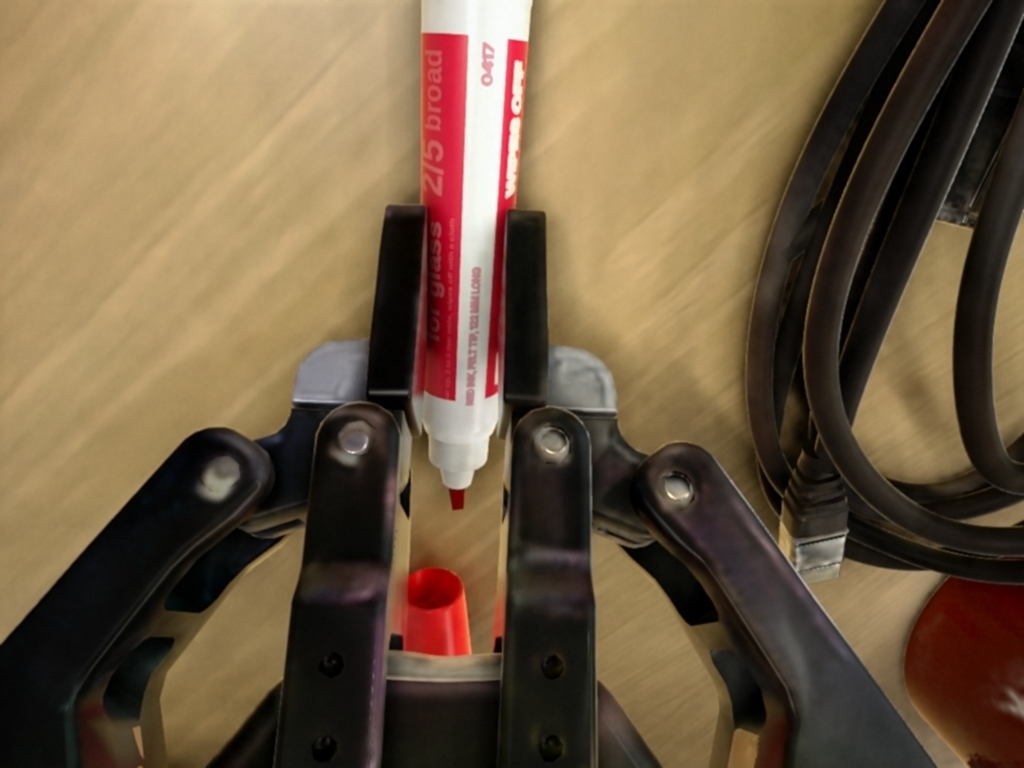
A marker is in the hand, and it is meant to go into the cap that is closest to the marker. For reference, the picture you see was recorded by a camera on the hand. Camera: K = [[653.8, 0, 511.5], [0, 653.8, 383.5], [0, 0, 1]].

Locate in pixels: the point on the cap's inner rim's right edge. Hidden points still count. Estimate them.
(460, 586)
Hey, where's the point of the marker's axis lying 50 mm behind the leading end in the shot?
(465, 297)
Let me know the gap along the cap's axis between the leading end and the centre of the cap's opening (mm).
23.8 mm
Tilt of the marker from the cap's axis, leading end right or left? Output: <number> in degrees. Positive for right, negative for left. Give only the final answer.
-3
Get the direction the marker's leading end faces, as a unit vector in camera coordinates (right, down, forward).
[-0.07, 0.90, 0.43]
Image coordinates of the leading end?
(456, 506)
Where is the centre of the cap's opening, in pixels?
(431, 588)
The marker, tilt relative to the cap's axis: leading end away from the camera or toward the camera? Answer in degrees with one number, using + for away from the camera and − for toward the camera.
1
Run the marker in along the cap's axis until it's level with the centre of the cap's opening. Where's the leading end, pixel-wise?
(459, 587)
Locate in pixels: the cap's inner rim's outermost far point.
(431, 569)
